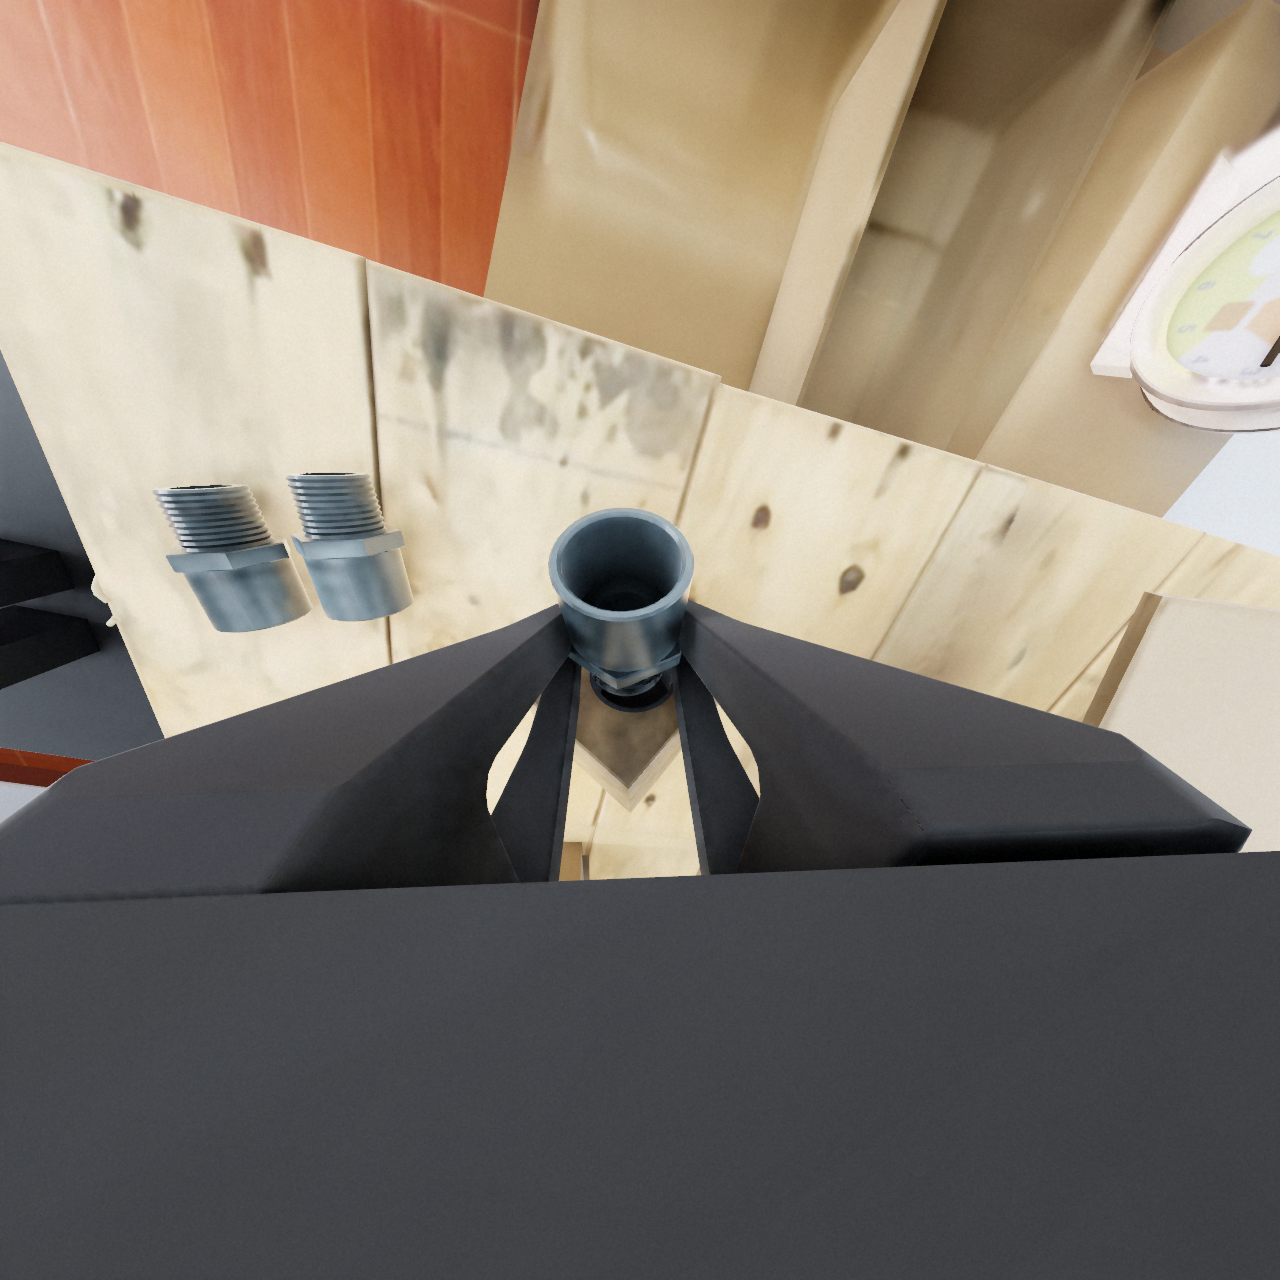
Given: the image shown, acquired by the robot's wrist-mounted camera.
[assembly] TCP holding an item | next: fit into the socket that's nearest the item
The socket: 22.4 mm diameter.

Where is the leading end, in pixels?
(627, 661)
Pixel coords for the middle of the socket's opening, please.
(633, 672)
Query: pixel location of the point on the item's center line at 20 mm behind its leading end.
(625, 623)
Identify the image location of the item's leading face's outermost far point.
(626, 629)
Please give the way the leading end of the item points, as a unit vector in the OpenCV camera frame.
[-0.01, 0.48, 0.88]
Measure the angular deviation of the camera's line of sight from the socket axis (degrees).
34°
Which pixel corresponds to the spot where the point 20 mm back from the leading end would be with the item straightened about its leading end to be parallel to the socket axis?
(624, 611)
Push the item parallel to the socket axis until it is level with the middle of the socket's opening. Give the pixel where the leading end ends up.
(627, 672)
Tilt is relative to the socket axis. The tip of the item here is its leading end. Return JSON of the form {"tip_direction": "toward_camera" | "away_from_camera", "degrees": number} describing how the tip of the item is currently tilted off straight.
{"tip_direction": "away_from_camera", "degrees": 10}
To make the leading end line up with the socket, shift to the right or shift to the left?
right
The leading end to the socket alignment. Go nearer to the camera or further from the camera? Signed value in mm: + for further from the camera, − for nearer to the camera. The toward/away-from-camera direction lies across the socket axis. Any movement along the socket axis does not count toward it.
-0.1
